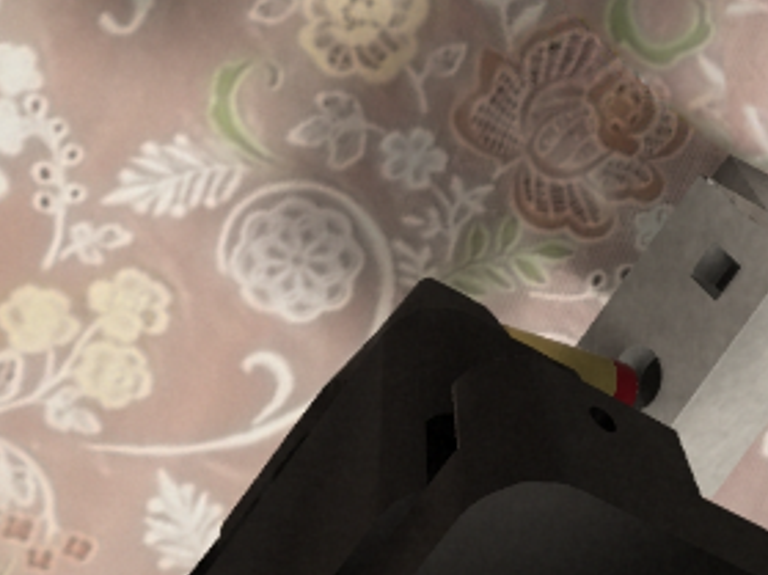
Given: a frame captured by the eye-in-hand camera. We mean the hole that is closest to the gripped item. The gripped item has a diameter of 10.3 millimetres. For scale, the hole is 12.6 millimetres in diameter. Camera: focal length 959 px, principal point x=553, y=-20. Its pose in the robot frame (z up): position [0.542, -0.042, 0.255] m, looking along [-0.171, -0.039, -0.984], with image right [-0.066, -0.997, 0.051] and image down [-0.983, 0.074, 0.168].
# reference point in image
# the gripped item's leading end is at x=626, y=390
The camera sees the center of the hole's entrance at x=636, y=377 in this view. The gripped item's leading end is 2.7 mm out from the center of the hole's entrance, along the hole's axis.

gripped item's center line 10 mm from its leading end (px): x=591, y=380
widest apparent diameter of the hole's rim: 65 px
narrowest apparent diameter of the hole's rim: 49 px
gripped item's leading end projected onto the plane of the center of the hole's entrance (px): x=633, y=392
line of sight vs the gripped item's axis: 45 degrees
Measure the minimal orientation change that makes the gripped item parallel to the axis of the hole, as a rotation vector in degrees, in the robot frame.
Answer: [7, -3, -4]
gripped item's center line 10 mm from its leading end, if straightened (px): x=596, y=382
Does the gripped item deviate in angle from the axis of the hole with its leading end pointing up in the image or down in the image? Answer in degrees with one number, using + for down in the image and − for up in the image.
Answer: 1
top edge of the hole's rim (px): x=643, y=345
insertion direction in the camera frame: [0.64, 0.44, 0.63]
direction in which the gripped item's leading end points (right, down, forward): [0.73, 0.43, 0.53]
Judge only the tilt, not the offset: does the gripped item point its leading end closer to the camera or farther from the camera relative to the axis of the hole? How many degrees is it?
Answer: closer, 8 degrees
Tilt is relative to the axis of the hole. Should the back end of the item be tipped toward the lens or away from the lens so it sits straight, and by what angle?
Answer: Toward the lens, 8°
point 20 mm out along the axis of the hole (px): x=577, y=359
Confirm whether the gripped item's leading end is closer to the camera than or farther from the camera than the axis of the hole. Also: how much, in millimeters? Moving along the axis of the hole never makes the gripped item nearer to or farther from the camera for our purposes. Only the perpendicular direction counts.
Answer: closer, 0.1 mm
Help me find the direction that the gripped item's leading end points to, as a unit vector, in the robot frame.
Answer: [-0.56, -0.72, -0.41]
